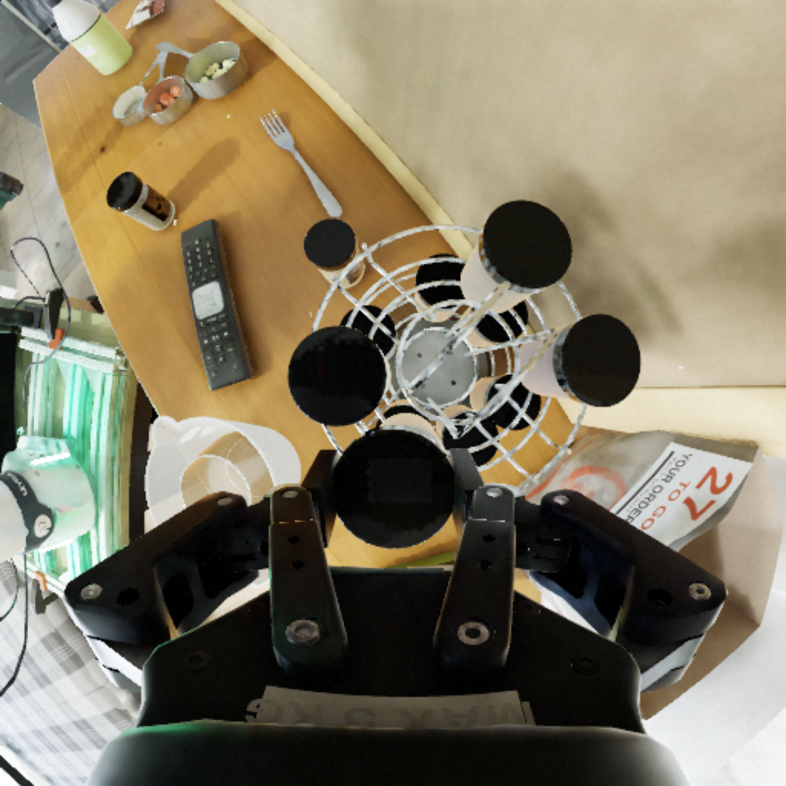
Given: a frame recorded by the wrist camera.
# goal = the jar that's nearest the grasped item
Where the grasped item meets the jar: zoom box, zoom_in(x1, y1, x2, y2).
zoom_in(320, 370, 530, 580)
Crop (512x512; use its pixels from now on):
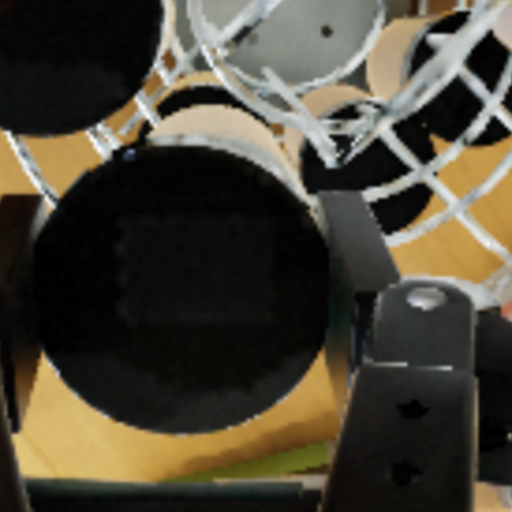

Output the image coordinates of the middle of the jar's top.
(211, 241)

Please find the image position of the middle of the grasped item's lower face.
(182, 274)

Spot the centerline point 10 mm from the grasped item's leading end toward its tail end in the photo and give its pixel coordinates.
(180, 292)

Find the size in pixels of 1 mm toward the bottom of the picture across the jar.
4.8

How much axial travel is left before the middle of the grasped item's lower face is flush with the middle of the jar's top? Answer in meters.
Can't tell exactly when looking along the axis: about 0.0250 to 0.0460 m. A side view would help.

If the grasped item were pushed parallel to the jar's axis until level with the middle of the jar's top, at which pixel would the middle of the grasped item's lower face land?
(188, 219)

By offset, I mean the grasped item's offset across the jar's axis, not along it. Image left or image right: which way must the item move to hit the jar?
Image right

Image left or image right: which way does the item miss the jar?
Image left

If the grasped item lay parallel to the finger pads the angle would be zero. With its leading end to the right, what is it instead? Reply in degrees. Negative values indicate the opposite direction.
1

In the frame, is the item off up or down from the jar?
up

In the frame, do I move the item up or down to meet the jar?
down

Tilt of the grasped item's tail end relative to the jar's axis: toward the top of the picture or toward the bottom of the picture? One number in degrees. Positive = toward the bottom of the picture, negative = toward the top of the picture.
0

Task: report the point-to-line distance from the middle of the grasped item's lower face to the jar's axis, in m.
0.0064 m
